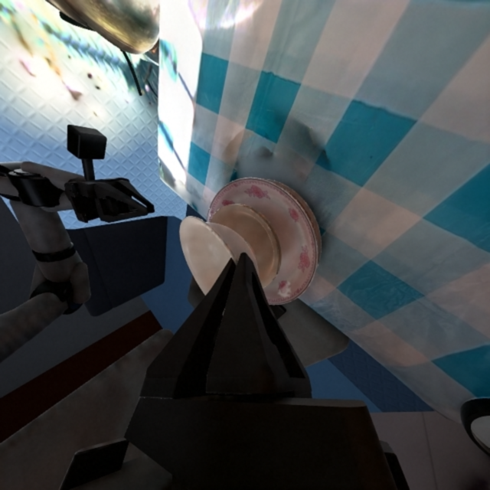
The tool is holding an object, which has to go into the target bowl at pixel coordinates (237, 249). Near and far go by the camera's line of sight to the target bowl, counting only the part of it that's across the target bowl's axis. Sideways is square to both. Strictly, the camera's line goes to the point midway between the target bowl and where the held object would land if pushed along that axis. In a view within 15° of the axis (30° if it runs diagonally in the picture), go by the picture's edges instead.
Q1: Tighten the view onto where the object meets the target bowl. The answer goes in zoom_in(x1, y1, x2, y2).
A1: zoom_in(170, 130, 360, 320)
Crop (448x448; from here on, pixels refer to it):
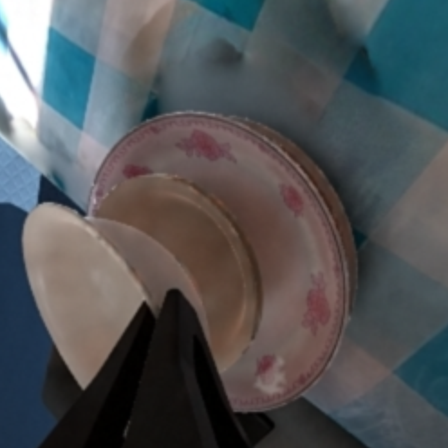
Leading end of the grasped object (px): (168, 293)
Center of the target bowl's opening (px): (160, 282)
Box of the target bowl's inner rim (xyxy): [94, 182, 248, 370]
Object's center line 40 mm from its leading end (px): (99, 334)
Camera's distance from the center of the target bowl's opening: 19.8 cm
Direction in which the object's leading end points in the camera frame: [0.71, -0.40, 0.58]
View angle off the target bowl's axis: 46.6 degrees
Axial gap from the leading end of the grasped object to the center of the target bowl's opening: 0.0141 m
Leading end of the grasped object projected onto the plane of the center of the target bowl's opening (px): (185, 283)
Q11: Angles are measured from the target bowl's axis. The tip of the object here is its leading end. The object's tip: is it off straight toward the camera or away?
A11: Toward, by 11.1°.
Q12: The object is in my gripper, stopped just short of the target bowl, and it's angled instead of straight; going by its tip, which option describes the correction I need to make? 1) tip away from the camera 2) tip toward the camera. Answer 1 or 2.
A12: 1
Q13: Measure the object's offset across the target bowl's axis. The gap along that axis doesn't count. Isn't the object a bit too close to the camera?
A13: Yes
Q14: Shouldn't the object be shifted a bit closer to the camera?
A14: No
